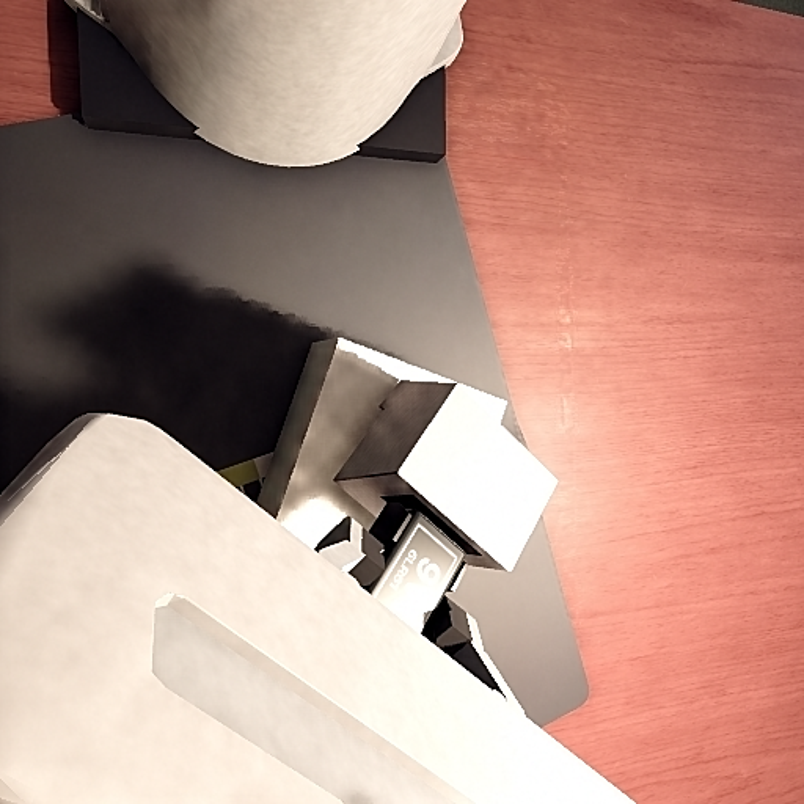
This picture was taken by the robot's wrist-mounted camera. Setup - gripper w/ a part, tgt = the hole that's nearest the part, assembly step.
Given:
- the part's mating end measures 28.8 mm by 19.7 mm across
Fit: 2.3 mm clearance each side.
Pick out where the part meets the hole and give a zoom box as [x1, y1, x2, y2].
[310, 410, 530, 630]
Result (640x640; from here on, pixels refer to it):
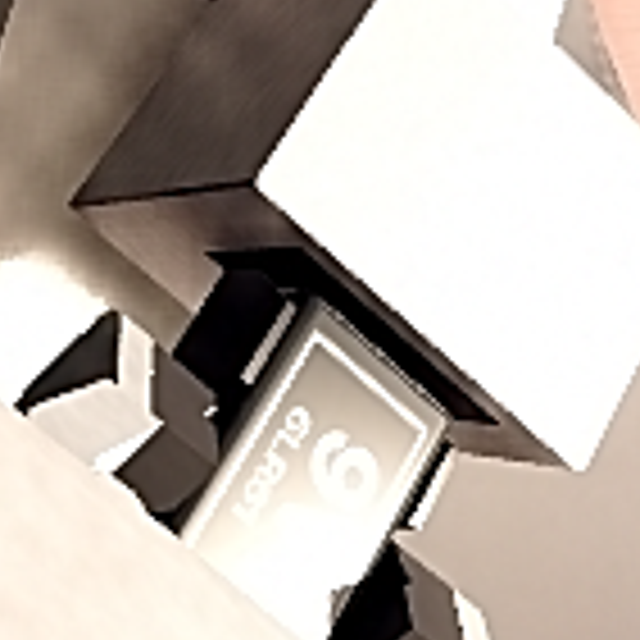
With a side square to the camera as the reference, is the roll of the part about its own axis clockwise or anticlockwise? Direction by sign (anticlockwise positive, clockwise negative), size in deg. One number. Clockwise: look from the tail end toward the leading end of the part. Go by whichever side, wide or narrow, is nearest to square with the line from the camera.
-29
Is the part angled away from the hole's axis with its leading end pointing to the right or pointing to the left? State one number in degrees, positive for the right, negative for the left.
-1
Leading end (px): (347, 342)
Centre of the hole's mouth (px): (348, 336)
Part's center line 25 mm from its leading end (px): (237, 527)
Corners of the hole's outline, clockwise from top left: (203, 251), (299, 246), (502, 425), (390, 413)
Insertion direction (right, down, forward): [0.53, -0.74, 0.42]
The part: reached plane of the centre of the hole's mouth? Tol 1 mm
Yes
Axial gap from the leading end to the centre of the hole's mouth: 0.6 mm
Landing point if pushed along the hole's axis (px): (349, 338)
